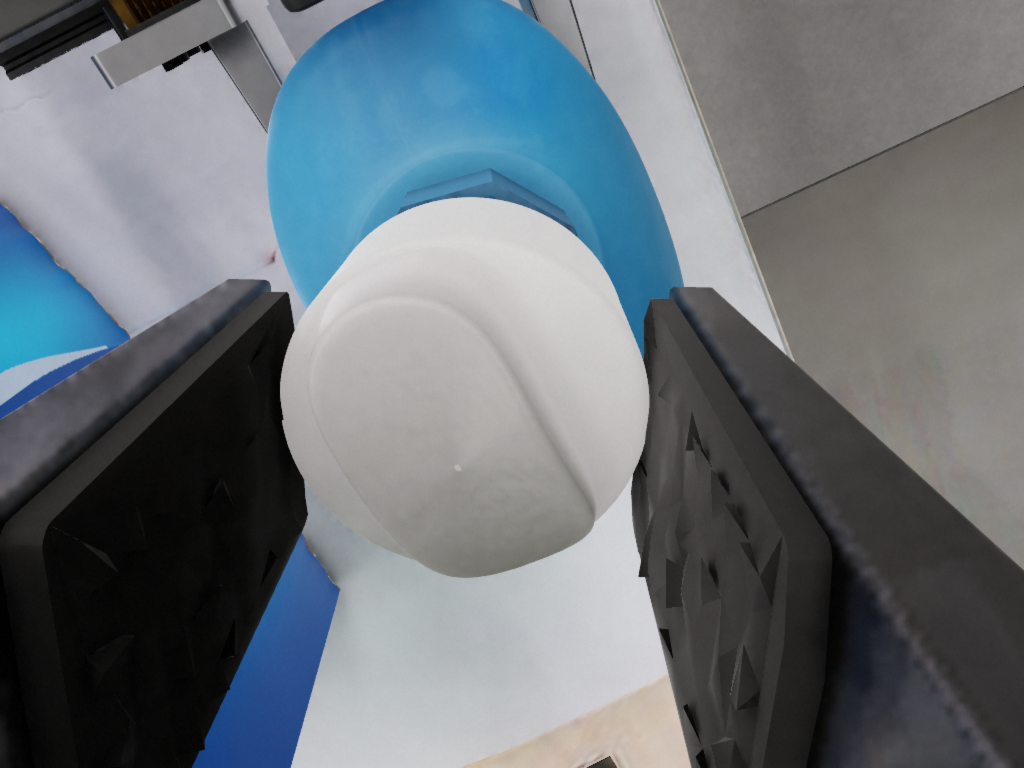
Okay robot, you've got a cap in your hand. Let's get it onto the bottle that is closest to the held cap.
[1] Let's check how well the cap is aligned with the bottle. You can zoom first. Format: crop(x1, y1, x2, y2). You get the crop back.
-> crop(160, 120, 640, 600)
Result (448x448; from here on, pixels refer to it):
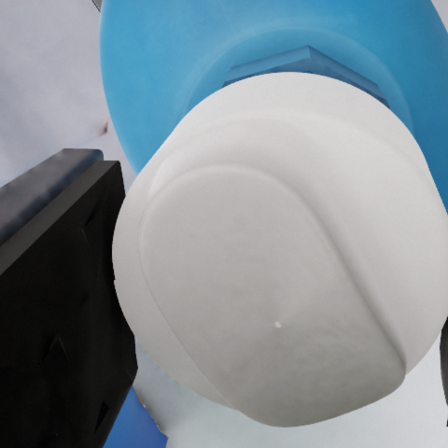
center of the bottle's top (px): x=297, y=171
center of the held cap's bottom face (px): x=292, y=213
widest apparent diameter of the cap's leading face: 284 px
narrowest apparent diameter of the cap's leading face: 261 px
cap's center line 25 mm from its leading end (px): x=277, y=328
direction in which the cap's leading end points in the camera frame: [0.01, -0.42, 0.91]
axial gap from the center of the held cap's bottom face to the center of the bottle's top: 8 mm
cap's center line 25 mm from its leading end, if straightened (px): x=293, y=309
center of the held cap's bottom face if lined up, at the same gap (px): x=298, y=189
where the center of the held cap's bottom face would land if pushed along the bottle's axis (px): x=292, y=193
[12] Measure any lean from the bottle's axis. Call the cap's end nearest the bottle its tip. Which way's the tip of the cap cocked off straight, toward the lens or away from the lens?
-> Toward
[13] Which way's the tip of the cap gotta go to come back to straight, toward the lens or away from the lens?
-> Away
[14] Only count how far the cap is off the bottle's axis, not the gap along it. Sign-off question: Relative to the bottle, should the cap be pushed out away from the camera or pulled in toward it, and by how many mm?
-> In toward the camera, 3 mm
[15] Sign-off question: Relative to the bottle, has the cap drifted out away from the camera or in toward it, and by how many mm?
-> Out away from the camera, 3 mm
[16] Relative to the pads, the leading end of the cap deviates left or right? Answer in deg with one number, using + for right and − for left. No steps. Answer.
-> 0
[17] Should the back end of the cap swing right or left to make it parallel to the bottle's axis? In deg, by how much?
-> right, 3°
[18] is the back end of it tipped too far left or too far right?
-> left
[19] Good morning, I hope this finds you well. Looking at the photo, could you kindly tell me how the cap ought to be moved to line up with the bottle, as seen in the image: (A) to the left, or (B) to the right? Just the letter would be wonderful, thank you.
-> B
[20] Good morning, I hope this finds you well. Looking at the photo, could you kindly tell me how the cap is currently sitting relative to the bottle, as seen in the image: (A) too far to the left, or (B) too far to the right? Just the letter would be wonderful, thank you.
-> A
